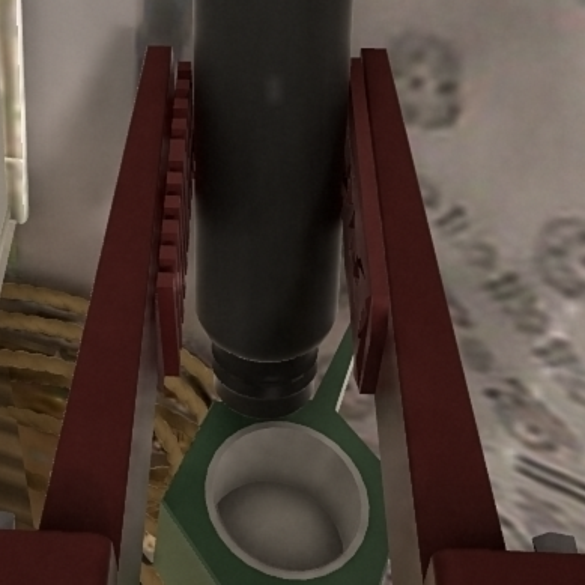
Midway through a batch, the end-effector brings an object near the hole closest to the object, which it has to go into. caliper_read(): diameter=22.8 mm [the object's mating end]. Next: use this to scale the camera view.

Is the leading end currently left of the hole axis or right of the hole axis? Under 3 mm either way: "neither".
Left
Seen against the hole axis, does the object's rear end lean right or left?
Left
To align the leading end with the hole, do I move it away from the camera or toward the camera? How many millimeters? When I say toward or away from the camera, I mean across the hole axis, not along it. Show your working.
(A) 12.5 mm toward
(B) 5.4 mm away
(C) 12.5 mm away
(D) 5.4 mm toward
Leading end at [263, 386], hole at [286, 494]
Gap along the axis ≈ 8.1 mm
Pushed straight in, it lands at [257, 415]
Its miss has a component of 67.5 px away from the camera
Scale that way ≈ 5.4 px/mm
Offset = 67.5 / 5.4 = 12.5 mm
=> A
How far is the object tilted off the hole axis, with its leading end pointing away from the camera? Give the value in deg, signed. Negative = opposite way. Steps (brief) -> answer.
Leading end at [263, 386]
50 mm back along its center line: [267, 115]
If it were straight, that would be at [309, 161]
The difference has a component of 44.3 px away from the camera
At about 4.39 px/mm, that's 44.3 / 4.39 = 10.1 mm
Its rear end leans asin(10.1 / 50) = 12° that way, so its leading end points toward the camera
=> -12
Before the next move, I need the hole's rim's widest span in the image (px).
156 px
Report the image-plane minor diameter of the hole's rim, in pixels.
135 px
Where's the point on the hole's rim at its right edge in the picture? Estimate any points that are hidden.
[361, 517]
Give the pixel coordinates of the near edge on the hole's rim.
[272, 567]
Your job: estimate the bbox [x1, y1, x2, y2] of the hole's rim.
[212, 427, 360, 570]
